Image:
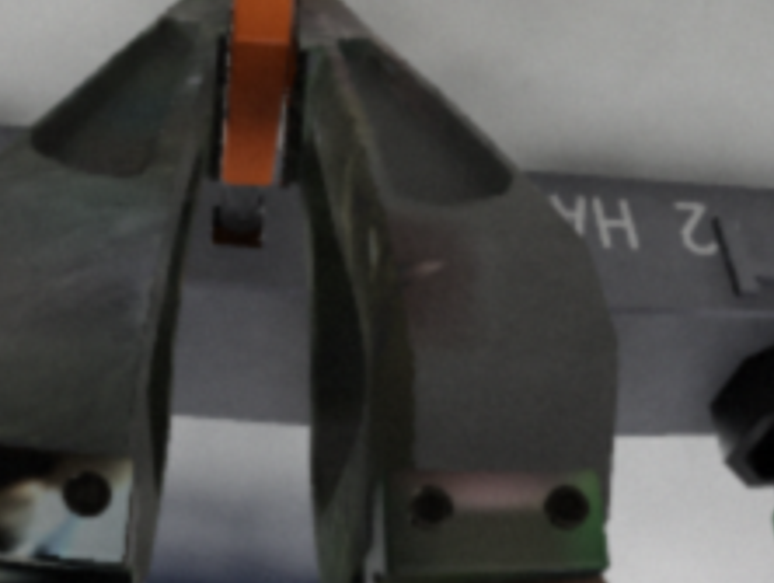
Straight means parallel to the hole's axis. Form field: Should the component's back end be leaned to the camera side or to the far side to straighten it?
The back end should be leaned 14° to the far side.

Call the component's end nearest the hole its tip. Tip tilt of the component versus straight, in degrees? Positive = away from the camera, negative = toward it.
+14°

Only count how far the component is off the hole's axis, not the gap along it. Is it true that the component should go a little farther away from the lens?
No
